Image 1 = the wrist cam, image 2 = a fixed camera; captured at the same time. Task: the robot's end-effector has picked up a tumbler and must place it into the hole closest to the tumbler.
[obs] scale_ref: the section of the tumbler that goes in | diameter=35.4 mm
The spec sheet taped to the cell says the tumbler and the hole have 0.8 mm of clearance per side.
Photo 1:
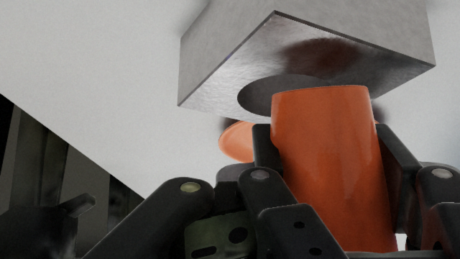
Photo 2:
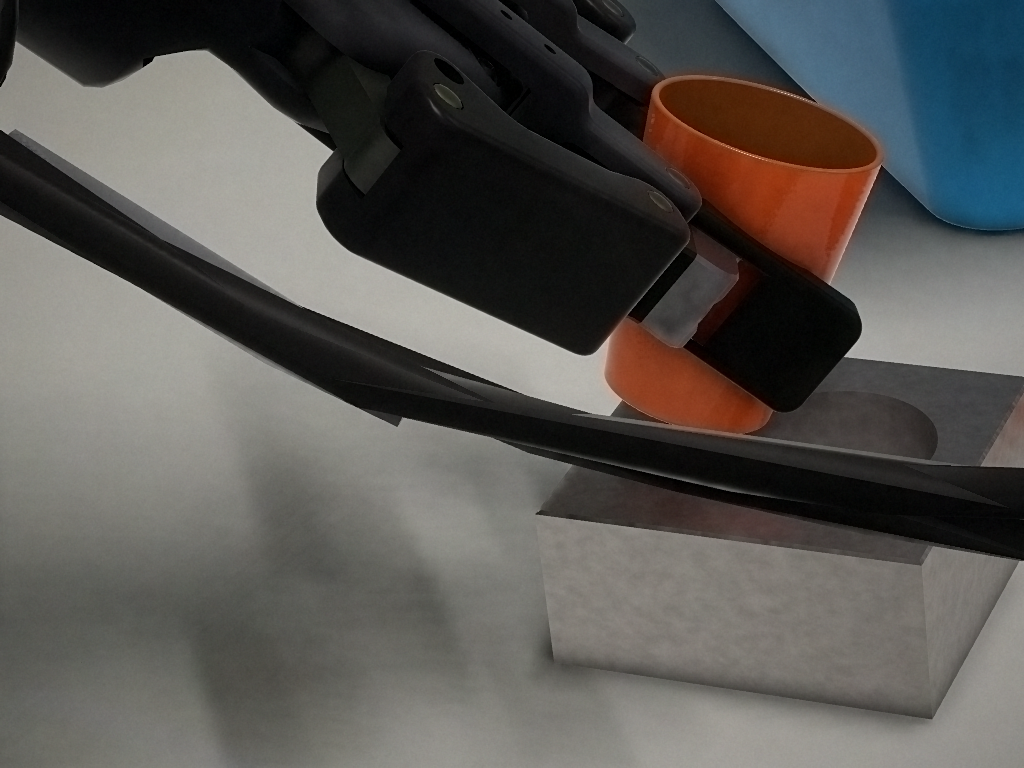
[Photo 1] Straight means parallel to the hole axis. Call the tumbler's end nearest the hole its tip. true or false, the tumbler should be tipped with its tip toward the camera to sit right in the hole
false
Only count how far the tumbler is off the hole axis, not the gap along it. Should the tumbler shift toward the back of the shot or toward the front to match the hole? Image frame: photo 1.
Toward the back
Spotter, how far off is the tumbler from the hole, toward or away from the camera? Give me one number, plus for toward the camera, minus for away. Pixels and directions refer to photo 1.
+22.8 mm
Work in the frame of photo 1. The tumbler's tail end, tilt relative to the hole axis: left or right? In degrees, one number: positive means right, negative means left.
1.1
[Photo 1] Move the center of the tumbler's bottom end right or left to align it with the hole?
Left
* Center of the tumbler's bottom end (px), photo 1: (318, 90)
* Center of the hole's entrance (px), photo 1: (286, 98)
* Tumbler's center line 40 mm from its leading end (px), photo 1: (328, 215)
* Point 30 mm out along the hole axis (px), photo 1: (289, 174)
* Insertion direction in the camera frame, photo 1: [0.01, -0.93, 0.38]
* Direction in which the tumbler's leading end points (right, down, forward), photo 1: [-0.07, -1.00, 0.02]
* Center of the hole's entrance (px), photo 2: (832, 443)
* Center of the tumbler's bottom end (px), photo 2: (685, 396)
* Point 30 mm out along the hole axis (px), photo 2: (820, 294)
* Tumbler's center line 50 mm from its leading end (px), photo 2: (763, 136)
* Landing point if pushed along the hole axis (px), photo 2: (690, 441)
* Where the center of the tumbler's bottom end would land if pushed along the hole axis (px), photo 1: (317, 65)
